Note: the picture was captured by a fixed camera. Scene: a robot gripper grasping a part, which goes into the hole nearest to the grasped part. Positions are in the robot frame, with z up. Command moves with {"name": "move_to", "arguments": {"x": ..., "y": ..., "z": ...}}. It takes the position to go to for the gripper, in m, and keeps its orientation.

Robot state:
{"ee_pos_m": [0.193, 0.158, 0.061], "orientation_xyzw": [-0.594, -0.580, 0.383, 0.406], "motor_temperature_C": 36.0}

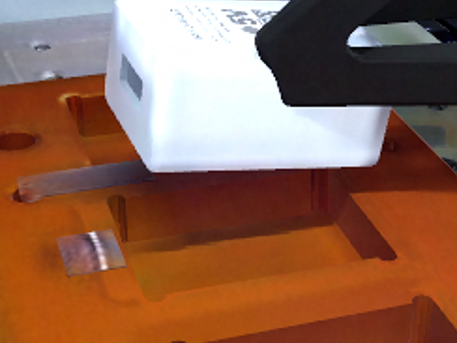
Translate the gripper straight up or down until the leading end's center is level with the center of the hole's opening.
{"name": "move_to", "arguments": {"x": 0.193, "y": 0.158, "z": 0.050}}
